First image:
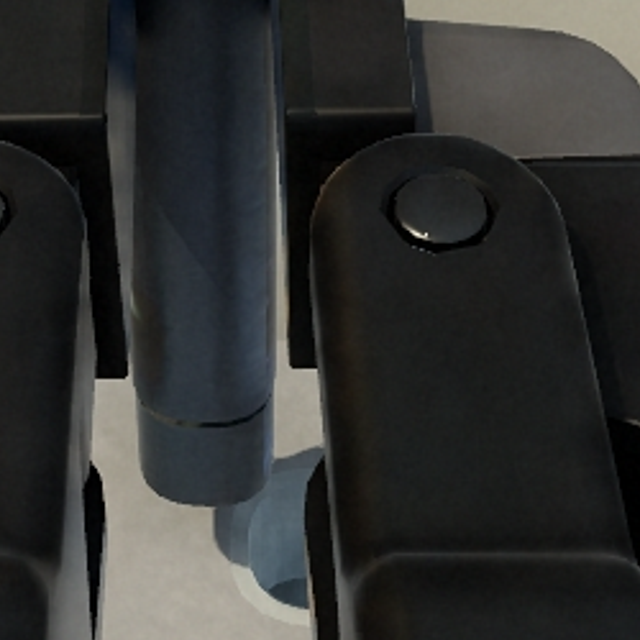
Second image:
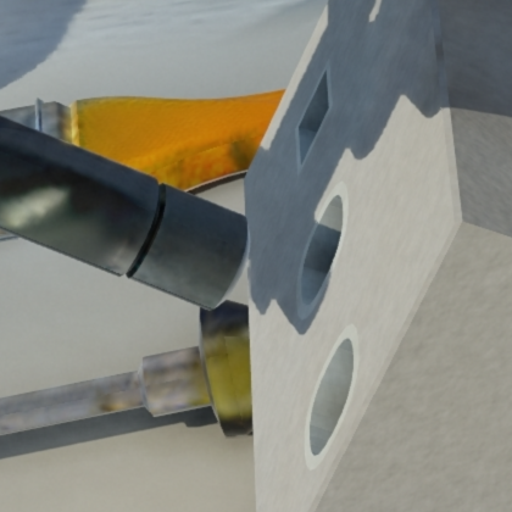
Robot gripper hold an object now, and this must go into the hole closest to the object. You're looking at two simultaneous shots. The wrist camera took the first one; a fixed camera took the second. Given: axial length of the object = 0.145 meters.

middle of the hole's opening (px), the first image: (324, 545)
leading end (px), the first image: (206, 455)
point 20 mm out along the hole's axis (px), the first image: (326, 380)
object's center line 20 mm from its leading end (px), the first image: (202, 296)
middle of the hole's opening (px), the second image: (322, 250)
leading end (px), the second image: (235, 266)
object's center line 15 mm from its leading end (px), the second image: (114, 218)
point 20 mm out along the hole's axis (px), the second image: (159, 198)
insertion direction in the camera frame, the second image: [0.93, 0.30, 0.20]
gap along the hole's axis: 11 mm
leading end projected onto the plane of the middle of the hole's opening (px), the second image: (326, 295)
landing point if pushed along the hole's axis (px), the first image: (209, 544)
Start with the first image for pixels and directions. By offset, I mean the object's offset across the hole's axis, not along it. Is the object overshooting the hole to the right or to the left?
left
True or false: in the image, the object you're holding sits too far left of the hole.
True
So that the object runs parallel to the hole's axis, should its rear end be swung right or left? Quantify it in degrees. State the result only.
0.4 degrees left
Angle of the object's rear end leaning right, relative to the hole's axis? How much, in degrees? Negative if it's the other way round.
0.4
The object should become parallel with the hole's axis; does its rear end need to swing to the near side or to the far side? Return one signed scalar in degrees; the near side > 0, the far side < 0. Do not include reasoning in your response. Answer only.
-4.2
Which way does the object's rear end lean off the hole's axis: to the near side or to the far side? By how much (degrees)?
4.2 degrees to the near side
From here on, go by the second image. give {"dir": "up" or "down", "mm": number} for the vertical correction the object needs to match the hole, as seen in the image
{"dir": "up", "mm": 5}
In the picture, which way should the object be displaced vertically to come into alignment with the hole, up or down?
Up
